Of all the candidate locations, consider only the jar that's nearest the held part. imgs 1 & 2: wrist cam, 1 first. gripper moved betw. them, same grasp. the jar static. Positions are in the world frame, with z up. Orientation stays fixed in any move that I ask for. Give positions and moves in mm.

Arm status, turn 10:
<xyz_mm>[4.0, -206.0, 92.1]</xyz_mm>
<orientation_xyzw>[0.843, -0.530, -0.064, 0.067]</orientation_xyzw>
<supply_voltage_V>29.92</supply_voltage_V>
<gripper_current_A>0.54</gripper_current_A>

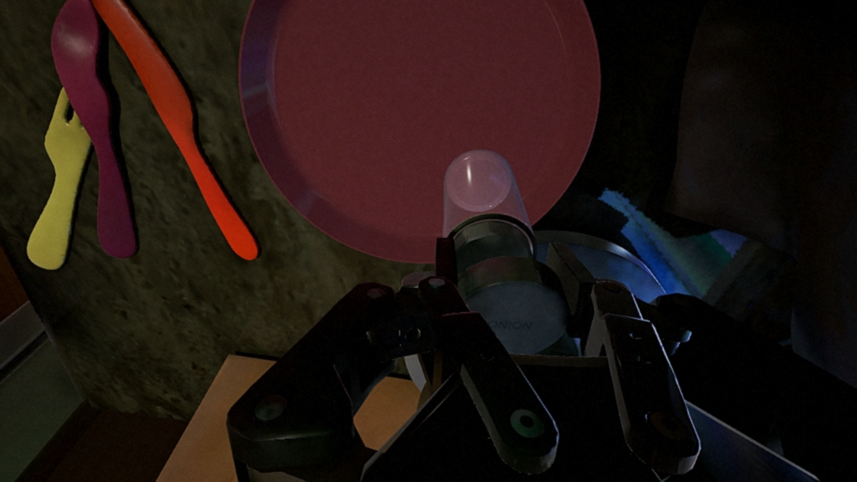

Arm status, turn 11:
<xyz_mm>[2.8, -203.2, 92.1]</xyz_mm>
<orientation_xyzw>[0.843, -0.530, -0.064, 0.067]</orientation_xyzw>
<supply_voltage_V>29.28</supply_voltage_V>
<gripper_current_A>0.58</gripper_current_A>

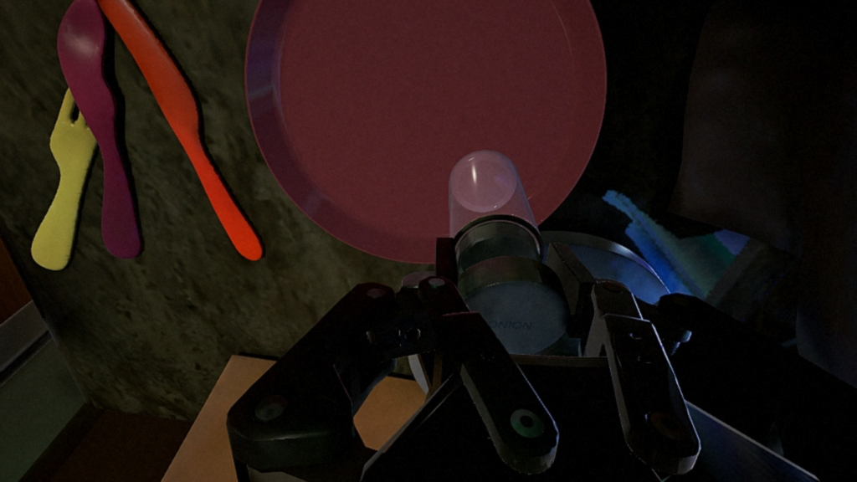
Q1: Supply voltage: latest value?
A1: 29.28 V
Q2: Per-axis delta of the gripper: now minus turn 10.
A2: [-1.2, 2.8, 0.0]
